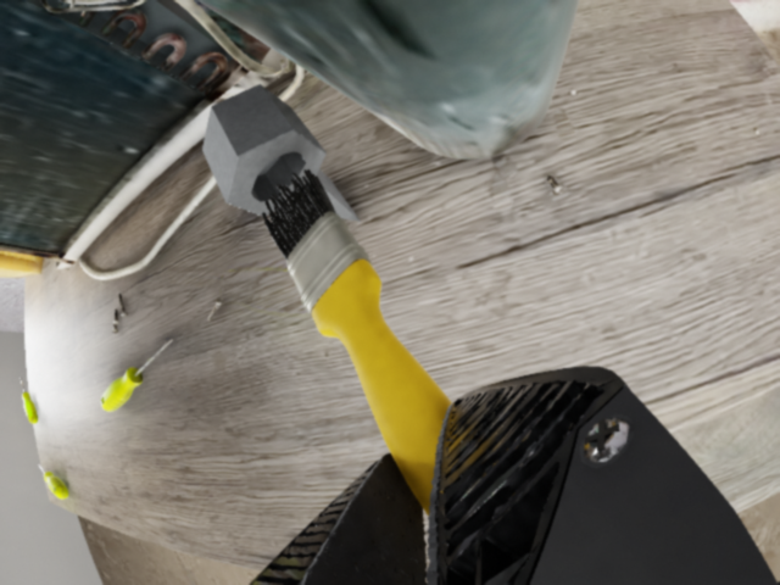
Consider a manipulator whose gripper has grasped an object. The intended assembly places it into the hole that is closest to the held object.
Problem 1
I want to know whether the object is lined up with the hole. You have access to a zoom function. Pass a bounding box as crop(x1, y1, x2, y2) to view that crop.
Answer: crop(140, 20, 540, 420)
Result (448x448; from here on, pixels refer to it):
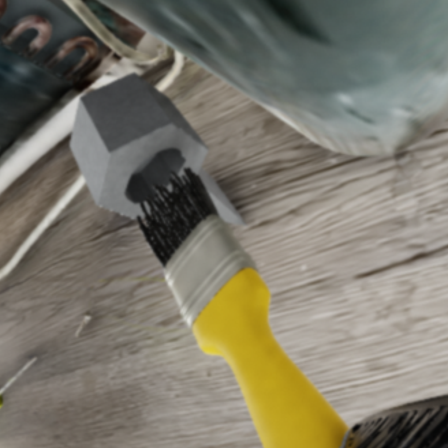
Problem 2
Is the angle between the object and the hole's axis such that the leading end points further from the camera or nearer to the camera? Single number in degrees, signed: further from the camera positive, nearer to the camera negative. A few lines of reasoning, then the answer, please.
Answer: If it were straight, the object would be seen about 52° from end-on
It's seen about 34° from end-on
Its back end leans 52 - 34 = 18° nearer to the camera, so its leading end points further from the camera
So: 18
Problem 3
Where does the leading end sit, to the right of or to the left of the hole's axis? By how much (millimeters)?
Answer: Left, 0.3 mm
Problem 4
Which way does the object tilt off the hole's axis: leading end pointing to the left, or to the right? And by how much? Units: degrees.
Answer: Right, 2°
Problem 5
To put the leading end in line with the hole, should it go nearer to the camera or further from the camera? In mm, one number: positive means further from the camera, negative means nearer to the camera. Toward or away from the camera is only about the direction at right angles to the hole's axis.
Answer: 4.7
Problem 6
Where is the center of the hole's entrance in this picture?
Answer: [153, 176]
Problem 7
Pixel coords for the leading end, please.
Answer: [167, 199]
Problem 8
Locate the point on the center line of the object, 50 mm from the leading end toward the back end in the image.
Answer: [214, 285]
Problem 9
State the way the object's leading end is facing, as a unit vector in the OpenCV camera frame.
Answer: [-0.46, -0.67, 0.59]
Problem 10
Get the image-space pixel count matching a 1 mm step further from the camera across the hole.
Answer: 1.6
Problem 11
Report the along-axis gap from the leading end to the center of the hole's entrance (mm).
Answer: 17.8 mm
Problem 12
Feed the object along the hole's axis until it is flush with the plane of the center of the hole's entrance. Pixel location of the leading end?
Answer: [148, 170]
